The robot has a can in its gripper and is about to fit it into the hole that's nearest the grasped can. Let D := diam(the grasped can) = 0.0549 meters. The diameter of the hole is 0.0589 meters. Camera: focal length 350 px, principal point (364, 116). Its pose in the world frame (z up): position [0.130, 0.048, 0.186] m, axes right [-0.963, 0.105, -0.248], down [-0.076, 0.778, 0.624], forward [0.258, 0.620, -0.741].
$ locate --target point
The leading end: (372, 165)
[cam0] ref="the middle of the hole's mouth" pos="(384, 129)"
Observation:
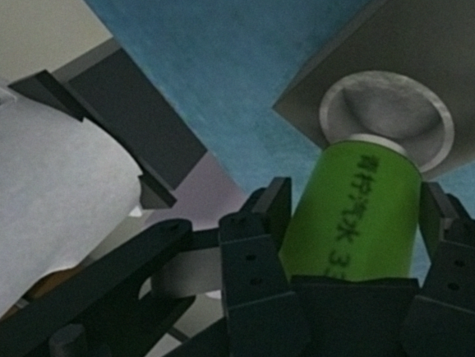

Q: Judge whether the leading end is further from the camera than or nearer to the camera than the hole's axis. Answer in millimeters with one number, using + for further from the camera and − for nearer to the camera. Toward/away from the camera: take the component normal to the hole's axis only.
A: 21.0

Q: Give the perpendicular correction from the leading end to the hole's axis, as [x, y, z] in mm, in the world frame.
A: [-6.3, -20.0, 0.0]

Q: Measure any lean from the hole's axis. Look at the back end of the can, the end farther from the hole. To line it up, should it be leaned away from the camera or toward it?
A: Toward it

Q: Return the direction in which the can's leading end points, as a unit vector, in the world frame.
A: [-0.01, -0.09, -1.00]

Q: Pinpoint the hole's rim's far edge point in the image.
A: (372, 167)

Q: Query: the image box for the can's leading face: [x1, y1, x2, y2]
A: [326, 133, 419, 193]

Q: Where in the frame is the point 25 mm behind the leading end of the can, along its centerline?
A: (359, 207)

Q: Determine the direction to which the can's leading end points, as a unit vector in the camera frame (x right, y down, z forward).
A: [0.24, -0.69, 0.68]

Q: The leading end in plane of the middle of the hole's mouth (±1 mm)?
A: No

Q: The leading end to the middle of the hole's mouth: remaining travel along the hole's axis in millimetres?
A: 6.5 mm

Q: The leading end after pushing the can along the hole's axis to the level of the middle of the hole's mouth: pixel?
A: (375, 156)

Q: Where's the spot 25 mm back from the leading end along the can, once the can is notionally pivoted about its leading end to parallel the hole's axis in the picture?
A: (359, 204)
